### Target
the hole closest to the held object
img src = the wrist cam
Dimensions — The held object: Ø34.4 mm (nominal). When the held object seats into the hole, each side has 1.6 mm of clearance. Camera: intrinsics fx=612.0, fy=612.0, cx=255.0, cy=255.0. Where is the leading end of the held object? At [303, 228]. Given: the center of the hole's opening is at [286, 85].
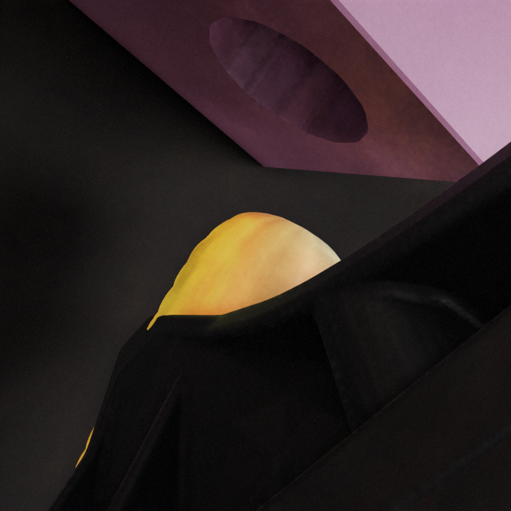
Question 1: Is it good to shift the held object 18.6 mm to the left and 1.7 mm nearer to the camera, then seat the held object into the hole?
Not yet. Tilt the held object's tail end 3 degrees to the left and 3 degrees nearer to the camera, pivoting on its leading end. Then make that move, and push it straight in.
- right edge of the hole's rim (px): [364, 138]
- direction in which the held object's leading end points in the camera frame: [0.50, -0.86, 0.07]
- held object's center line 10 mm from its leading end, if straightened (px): [276, 270]
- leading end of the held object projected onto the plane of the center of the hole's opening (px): [361, 139]
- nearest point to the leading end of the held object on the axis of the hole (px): [226, 174]
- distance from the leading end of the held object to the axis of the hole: 18.7 mm
